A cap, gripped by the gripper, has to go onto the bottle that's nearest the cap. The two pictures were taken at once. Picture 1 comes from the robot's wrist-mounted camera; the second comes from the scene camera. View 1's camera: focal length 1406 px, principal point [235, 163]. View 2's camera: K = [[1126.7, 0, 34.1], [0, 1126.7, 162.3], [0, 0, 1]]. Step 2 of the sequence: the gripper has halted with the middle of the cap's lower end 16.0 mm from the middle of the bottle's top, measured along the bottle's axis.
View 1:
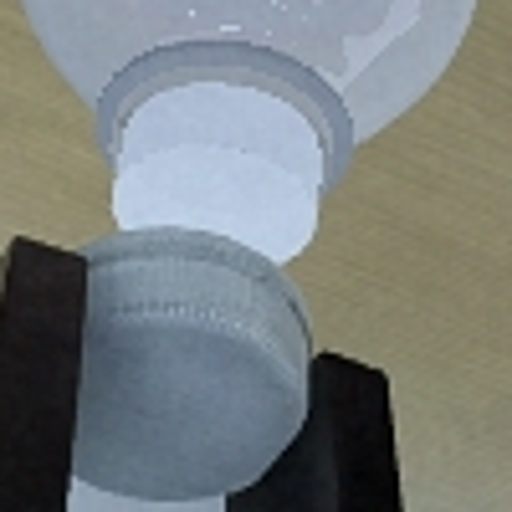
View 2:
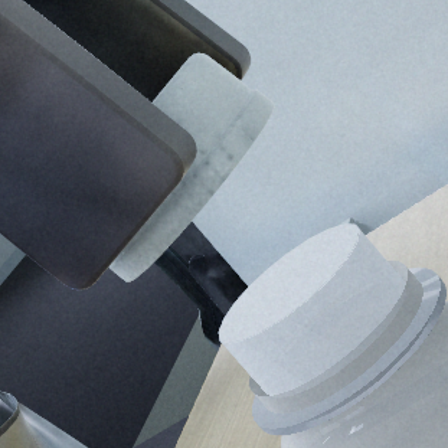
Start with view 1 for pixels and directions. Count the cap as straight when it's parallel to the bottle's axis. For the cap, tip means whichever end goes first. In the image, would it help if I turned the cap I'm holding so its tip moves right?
Yes
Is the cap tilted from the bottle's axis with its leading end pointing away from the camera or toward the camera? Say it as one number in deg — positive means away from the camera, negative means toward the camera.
10.1
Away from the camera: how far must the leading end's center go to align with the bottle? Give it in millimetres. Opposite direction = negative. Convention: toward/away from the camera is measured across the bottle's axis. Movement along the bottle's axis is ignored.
0.6
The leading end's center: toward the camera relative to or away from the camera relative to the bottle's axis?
Toward
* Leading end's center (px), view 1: [169, 330]
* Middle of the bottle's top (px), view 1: [213, 214]
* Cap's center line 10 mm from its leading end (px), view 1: [165, 407]
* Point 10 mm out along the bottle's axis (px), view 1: [204, 289]
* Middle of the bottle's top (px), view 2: [286, 281]
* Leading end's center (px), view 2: [200, 193]
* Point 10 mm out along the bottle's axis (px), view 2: [234, 222]
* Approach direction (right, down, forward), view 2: [0.66, 0.75, 0.05]
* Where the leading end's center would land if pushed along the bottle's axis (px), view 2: [285, 290]
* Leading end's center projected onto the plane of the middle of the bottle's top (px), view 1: [187, 207]
